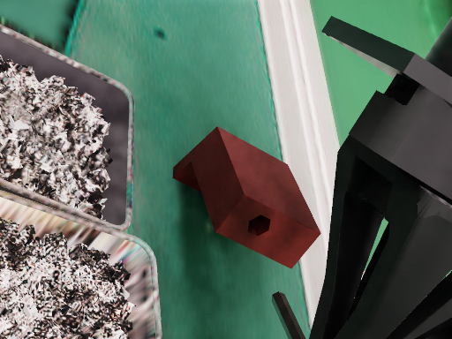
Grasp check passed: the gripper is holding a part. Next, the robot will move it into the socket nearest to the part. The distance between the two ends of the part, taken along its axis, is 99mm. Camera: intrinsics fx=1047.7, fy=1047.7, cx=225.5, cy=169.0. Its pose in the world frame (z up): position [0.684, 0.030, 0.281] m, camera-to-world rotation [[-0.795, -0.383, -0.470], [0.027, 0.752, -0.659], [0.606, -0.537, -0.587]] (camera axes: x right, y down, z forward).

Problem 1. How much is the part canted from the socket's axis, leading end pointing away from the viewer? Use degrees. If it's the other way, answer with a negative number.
9

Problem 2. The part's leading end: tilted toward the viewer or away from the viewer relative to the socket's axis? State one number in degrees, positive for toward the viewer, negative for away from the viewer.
-9

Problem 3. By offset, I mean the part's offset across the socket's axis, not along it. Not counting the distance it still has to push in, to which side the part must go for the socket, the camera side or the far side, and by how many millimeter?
To the camera side, 9.0 mm.

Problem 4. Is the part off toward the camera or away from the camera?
away from the camera

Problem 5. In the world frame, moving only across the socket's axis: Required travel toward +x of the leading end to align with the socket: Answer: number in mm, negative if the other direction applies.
5.2

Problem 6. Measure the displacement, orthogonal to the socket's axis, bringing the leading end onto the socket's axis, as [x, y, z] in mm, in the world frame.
[5.2, -2.8, 7.5]

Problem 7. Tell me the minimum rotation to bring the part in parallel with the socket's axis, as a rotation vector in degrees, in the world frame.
[-7, -2, 6]

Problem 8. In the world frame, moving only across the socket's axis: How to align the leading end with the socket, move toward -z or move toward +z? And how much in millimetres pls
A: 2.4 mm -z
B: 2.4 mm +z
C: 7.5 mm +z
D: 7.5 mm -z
C

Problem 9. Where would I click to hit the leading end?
[278, 297]

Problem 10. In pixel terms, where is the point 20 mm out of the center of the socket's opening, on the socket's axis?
[271, 256]

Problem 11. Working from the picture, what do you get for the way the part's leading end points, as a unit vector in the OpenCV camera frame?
[-0.18, -0.38, 0.91]

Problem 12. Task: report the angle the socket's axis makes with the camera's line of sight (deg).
37°

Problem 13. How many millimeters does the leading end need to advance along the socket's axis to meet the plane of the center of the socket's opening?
32.5 mm

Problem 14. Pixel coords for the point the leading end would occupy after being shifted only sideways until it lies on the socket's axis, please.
[279, 276]

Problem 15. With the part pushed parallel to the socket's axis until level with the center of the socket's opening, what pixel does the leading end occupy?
[257, 245]

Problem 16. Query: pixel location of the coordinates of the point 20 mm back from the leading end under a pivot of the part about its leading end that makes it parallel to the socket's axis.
[291, 333]
